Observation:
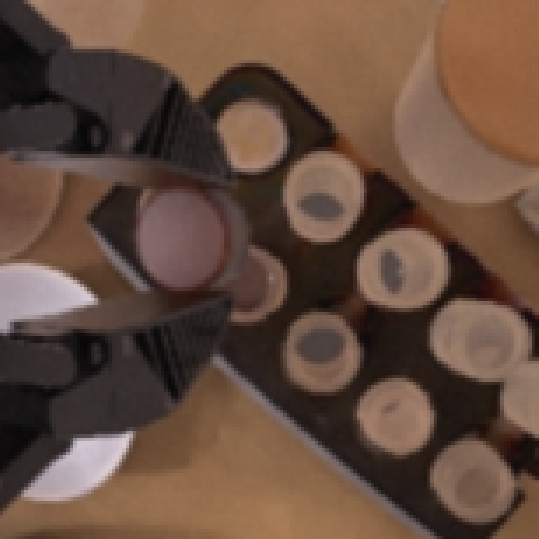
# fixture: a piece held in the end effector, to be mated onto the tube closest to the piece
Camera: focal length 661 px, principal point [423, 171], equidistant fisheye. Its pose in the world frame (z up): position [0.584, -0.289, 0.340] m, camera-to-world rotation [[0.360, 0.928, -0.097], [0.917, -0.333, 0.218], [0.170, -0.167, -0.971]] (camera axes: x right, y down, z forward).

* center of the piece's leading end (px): [202, 237]
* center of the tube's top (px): [240, 283]
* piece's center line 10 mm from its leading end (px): [188, 238]
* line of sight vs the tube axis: 6°
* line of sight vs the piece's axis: 24°
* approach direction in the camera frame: [-0.17, 0.17, 0.97]
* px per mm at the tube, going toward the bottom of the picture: 2.9
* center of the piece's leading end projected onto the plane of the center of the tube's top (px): [220, 244]
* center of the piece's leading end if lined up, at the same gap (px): [226, 283]
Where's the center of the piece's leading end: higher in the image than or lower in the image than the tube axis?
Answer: higher
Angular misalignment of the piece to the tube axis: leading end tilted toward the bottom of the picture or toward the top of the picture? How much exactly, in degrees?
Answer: 6° up
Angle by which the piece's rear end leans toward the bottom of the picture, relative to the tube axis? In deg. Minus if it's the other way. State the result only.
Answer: 6
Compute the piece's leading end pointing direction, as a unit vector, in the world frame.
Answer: [-0.01, 0.27, -0.96]
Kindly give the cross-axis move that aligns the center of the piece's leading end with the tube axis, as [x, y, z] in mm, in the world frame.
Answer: [14.9, 2.1, 0.0]
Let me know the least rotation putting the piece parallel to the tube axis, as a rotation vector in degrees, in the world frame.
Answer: [-16, 0, 0]
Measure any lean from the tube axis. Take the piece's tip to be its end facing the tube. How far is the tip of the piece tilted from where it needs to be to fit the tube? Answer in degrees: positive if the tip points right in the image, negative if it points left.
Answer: +15°
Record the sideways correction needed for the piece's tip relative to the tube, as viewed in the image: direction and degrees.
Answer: Left, 15°
